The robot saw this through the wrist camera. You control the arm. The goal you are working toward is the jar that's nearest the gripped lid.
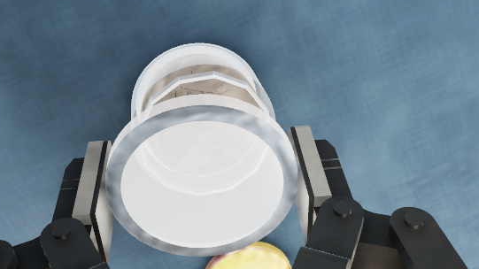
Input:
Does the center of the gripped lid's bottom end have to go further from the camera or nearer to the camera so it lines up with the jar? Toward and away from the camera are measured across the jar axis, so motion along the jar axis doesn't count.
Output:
further
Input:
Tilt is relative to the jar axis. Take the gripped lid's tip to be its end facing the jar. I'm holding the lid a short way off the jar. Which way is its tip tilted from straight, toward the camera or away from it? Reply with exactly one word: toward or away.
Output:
toward
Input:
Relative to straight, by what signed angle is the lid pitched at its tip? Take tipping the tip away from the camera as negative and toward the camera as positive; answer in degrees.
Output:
+6°
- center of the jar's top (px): (206, 138)
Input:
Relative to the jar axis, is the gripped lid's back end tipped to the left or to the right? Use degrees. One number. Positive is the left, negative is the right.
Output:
6
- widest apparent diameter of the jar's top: 136 px
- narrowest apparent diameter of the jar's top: 118 px
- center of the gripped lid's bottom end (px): (202, 175)
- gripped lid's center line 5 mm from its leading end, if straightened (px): (203, 183)
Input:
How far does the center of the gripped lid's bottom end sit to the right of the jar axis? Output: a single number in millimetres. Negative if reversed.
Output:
-4
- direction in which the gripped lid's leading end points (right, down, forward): [-0.07, -0.52, 0.85]
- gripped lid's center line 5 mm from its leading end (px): (202, 184)
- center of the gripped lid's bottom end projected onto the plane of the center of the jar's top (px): (189, 116)
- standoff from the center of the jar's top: 45 mm
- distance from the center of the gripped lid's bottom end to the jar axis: 12 mm
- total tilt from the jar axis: 9°
